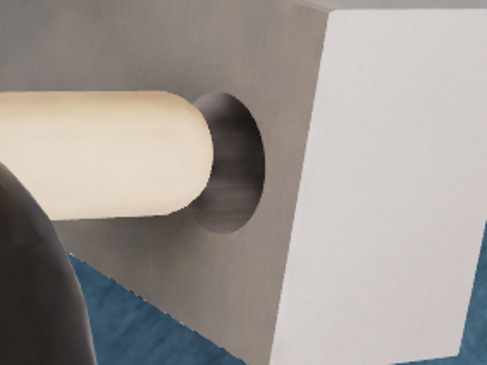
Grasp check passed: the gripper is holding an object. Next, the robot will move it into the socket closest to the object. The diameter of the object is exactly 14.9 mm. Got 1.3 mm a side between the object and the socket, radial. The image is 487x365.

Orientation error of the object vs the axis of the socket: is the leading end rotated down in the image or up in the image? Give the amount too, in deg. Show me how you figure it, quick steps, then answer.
Leading end at (193, 152)
10 mm back along its center line: (123, 153)
If it were straight, that would be at (124, 155)
The difference has a component of 1.7 px up in the image
At about 8.38 px/mm, that's 1.7 / 8.38 = 0.2 mm
Its tail end leans asin(0.2 / 10) = 1° that way, so its leading end points down in the image
So: down, 1 degree

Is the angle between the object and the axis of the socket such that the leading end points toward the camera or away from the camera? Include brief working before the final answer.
If it were straight, the object would be seen about 53° from end-on
It's seen about 54° from end-on
Its tail end leans 54 - 53 = 1° away from the camera, so its leading end points toward the camera
So: toward

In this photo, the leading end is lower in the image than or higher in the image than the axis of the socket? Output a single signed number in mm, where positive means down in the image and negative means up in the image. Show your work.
Leading end at (193, 152), socket at (217, 163)
Gap along the axis ≈ 3.4 mm
Pushed straight in, it lands at (215, 150)
Its miss has a component of 12.3 px up in the image
Scale that way ≈ 8.14 px/mm
Offset = 12.3 / 8.14 = 1.5 mm
So: -1.5
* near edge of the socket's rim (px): (265, 160)
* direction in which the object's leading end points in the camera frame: [0.92, -0.03, 0.39]
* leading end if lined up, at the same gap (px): (195, 164)
